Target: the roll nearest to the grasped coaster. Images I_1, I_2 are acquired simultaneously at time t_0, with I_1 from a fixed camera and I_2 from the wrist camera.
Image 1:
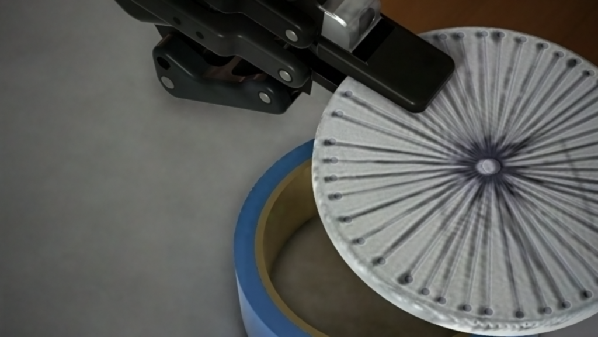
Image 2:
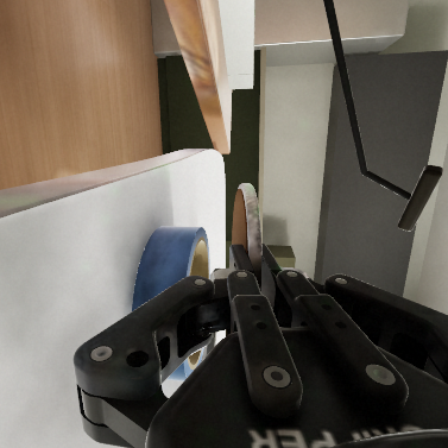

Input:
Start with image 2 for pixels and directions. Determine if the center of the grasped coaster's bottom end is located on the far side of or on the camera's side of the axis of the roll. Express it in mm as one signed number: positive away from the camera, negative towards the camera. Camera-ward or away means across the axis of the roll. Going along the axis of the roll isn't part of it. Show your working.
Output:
Image 2: leading end at (237, 259), roll at (199, 299)
Image 1: leading end at (487, 180), roll at (391, 241)
Let g be the gap along the axis, d the offset away from image 2's camera, and s the offset downward in image 2
s ≈ -27.2 mm
In image 2 it looks 23.6 mm out along the axis: 0.99 g + 0.16 d + 0.01 s = 23.6
In image 1 it looks 17.7 mm out along the axis: 0.59 g - 0.71 d - 0.38 s = 17.7
Solving: g = 22.7 mm, d = 8.5 mm
Answer: 8.5
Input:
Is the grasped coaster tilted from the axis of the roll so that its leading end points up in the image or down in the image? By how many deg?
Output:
2 deg down
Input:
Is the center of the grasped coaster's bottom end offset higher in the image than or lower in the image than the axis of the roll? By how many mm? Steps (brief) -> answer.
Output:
Leading end at (237, 259), roll at (199, 299)
Gap along the axis ≈ 22.8 mm
Pushed straight on, it lands at (204, 258)
Its miss has a component of 41.2 px up in the image
Scale that way ≈ 1.51 px/mm
Offset = 41.2 / 1.51 = 27.3 mm
Answer: 27.3 mm higher
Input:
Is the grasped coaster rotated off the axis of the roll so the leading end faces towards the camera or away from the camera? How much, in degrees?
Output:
8 deg towards
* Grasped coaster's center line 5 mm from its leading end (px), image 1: (489, 171)
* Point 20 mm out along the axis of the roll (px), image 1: (391, 201)
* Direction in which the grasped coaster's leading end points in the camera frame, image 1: [-0.05, 0.54, 0.84]
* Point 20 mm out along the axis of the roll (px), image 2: (230, 301)
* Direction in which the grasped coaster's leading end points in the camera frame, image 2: [-1.00, -0.01, 0.01]
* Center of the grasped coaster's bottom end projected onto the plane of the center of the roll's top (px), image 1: (483, 227)
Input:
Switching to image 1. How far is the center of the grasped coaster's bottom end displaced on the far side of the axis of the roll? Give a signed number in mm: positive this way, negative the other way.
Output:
6.7
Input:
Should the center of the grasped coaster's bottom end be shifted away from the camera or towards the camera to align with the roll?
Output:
Towards
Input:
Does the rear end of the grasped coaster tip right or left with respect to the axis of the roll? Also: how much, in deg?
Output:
6 deg right
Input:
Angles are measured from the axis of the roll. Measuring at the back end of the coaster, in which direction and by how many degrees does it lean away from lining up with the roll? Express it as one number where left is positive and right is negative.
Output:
-6°
